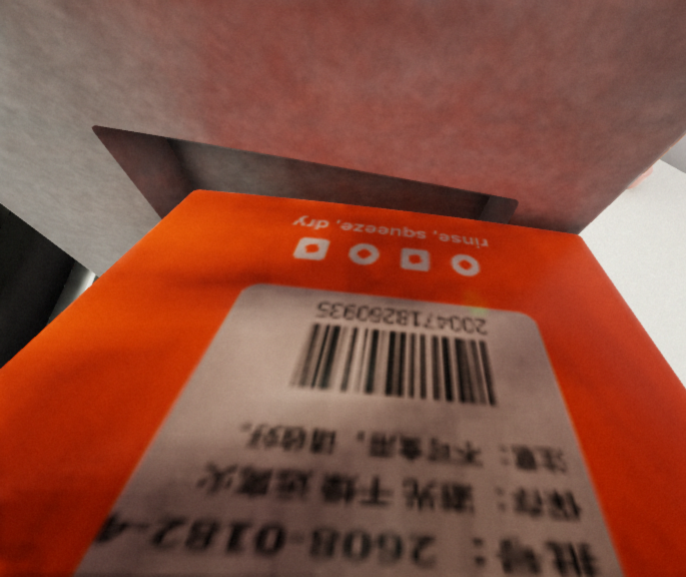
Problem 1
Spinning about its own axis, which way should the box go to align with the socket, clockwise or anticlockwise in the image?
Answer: It should go clockwise.

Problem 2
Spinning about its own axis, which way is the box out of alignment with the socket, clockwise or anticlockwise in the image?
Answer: It's out anticlockwise.

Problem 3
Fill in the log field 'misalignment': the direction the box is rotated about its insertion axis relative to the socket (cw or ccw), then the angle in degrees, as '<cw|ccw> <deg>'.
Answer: ccw 2

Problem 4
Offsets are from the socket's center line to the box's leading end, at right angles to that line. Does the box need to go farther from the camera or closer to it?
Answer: Closer to the camera, by 3 mm.

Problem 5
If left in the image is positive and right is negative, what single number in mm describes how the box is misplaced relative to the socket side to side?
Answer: -15 mm

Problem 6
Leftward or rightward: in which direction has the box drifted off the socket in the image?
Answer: Rightward

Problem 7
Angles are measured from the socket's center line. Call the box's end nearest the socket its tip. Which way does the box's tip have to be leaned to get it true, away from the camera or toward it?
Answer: Toward
